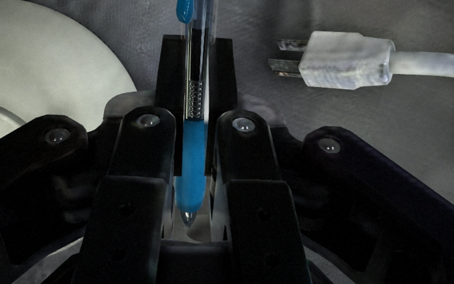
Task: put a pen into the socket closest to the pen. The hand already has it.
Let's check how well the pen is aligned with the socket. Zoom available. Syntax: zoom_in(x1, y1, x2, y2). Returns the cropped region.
zoom_in(110, 140, 230, 260)
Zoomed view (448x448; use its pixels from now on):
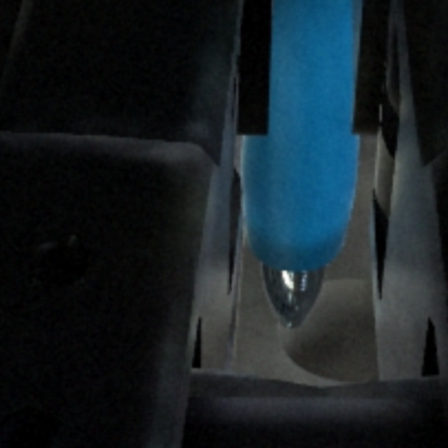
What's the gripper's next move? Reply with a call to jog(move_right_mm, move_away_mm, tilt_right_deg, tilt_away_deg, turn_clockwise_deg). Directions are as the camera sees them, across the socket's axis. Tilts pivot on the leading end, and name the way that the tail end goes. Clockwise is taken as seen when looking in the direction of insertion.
jog(6.1, 0.3, -1, 5, 0)
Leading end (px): [291, 317]
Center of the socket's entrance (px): [349, 328]
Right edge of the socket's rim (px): [422, 330]
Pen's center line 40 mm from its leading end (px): [305, 20]
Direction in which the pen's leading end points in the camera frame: [-0.08, 0.76, 0.64]
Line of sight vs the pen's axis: 40°
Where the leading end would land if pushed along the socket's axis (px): [291, 328]
